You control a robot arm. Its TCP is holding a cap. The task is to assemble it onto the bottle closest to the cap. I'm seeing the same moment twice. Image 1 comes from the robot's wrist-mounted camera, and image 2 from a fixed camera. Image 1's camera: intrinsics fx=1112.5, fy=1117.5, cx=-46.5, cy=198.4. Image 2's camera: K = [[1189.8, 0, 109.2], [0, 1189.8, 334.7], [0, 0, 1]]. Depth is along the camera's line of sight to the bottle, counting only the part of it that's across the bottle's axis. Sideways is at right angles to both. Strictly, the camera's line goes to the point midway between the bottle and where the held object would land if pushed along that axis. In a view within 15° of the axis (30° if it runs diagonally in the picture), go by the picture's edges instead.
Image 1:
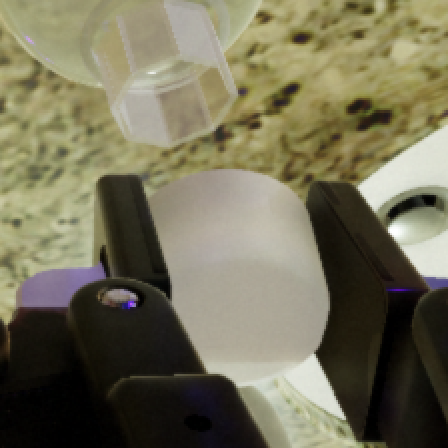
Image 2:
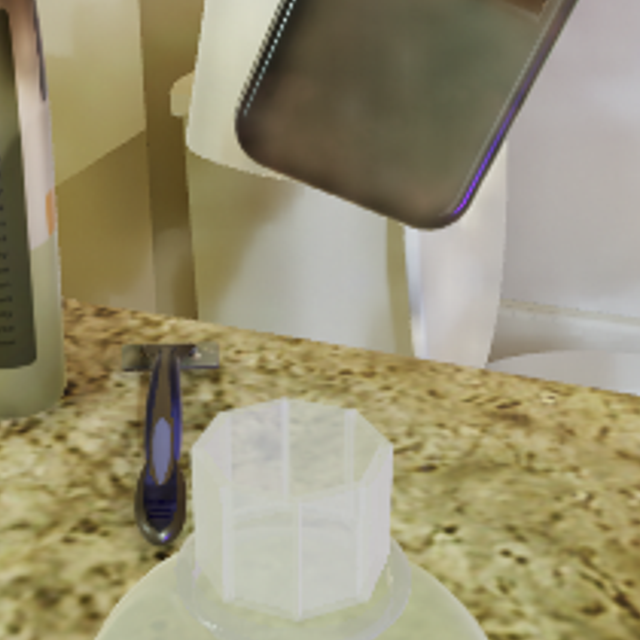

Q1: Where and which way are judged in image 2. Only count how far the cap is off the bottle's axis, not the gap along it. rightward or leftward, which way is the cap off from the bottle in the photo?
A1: rightward

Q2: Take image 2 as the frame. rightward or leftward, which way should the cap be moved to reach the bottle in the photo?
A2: leftward

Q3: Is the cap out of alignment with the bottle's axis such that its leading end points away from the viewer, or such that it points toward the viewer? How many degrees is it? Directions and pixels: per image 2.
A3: toward, 8°

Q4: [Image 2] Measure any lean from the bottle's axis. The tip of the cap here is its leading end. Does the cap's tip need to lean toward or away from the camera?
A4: It needs to lean away from the camera.

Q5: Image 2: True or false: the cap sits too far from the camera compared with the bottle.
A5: True
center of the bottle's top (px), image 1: (174, 102)
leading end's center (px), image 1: (217, 239)
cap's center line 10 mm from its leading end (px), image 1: (226, 284)
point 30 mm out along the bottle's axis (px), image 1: (215, 233)
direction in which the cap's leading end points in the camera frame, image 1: [0.06, -0.64, 0.77]
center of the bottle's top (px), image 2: (291, 446)
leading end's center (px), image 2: (321, 159)
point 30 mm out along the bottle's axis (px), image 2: (290, 198)
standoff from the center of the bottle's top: 33.8 mm
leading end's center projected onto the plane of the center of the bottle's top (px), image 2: (318, 442)
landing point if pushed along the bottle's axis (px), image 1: (171, 90)
